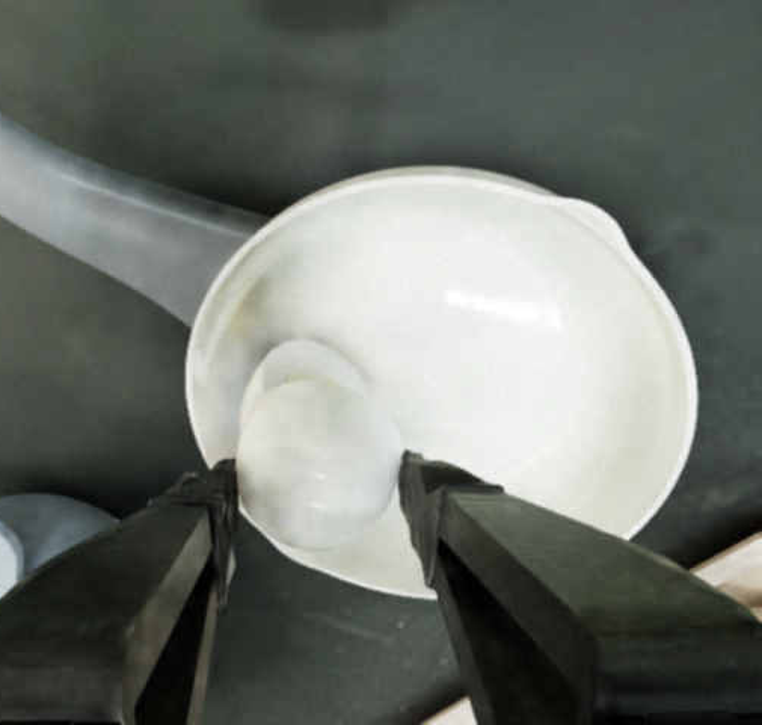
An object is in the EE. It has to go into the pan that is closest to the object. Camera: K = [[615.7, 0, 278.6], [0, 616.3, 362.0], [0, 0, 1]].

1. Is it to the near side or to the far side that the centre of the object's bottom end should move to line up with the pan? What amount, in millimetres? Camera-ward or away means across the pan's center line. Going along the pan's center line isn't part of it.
6.6 mm to the near side
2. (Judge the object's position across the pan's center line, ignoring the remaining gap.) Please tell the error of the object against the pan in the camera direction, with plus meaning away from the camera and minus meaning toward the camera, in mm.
+6.6 mm
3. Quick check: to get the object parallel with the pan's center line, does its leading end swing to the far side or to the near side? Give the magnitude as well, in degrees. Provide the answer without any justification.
5.3 degrees to the far side
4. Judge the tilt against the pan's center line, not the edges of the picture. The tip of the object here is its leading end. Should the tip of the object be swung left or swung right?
It should be swung right.
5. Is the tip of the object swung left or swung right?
It's swung left.
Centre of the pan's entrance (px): [412, 425]
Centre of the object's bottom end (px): [321, 443]
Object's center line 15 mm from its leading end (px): [309, 488]
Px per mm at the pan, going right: 4.3
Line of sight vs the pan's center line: 34.5 degrees
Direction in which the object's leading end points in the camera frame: [0.24, -0.56, 0.79]
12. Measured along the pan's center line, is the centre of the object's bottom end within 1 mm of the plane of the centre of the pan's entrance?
No
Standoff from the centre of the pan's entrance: 7.1 mm
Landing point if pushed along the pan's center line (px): [327, 426]
